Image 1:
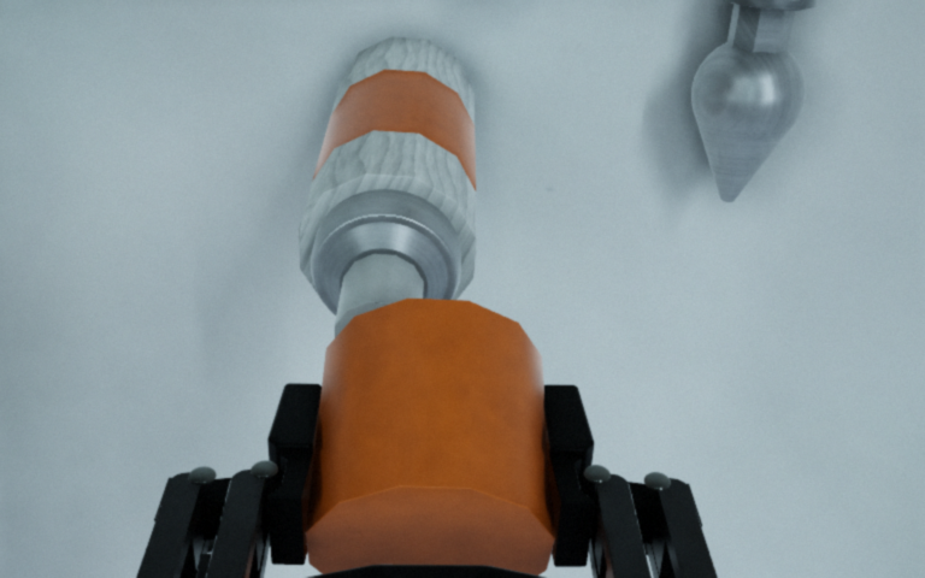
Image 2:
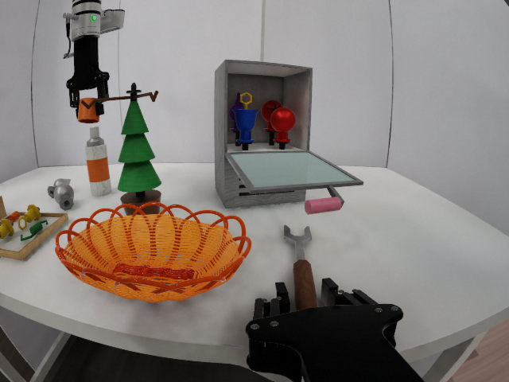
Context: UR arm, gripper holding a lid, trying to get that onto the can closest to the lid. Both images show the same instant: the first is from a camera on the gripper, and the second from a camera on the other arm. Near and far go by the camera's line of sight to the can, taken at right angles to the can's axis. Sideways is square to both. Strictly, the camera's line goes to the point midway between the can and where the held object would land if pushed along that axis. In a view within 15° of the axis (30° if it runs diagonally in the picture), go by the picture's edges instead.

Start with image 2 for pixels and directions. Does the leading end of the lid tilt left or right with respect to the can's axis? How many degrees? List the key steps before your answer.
Leading end at (88, 121)
30 mm back along its center line: (89, 105)
If it were straight, that would be at (87, 105)
The difference has a component of 2.1 px right
At about 0.51 px/mm, that's 2.1 / 0.51 = 4.1 mm
Its back end leans asin(4.1 / 30) = 8° that way, so its leading end points left
Answer: 8° left
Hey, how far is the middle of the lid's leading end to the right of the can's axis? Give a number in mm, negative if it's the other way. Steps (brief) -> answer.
Leading end at (88, 121), can at (94, 127)
Gap along the axis ≈ 12.3 mm
Pushed straight on, it lands at (88, 127)
Its miss has a component of 5.4 px left
Scale that way ≈ 0.51 px/mm
Offset = 5.4 / 0.51 = 10.6 mm
Answer: -10.6
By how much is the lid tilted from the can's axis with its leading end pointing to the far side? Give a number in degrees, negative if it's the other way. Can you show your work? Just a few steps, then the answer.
If it were straight, the lid would be seen about 90° from end-on
It's seen about 102° from end-on
Its back end leans 102 - 90 = 12° to the far side, so its leading end points to the near side
Answer: -12
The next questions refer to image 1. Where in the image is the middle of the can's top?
(377, 338)
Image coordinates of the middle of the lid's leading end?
(433, 368)
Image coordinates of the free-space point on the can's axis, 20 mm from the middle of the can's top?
(369, 398)
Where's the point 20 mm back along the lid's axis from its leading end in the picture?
(431, 454)
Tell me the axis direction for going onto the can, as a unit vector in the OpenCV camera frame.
[0.00, -0.55, 0.84]
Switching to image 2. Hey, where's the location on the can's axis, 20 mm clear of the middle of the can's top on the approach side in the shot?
(93, 116)
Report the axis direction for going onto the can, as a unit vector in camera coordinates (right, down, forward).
[-0.02, 0.95, 0.31]
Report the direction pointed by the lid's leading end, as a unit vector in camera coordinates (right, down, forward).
[-0.01, 1.00, 0.07]
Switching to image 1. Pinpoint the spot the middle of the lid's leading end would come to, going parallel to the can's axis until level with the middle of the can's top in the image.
(434, 332)
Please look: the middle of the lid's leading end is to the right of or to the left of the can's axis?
Right
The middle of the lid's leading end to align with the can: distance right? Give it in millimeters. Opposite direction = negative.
-11.9
